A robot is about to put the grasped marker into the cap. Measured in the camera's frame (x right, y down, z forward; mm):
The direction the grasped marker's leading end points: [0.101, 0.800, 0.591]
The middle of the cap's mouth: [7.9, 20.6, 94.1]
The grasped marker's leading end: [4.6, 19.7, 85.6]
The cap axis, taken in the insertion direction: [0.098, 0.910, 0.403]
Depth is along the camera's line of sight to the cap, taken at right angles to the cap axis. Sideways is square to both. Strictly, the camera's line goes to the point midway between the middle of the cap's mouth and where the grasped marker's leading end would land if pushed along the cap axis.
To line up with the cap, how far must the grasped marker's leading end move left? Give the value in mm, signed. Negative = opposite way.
-3

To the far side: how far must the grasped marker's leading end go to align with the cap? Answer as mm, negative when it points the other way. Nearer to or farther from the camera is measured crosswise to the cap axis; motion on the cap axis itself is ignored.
+7

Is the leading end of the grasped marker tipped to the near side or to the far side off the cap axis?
far side
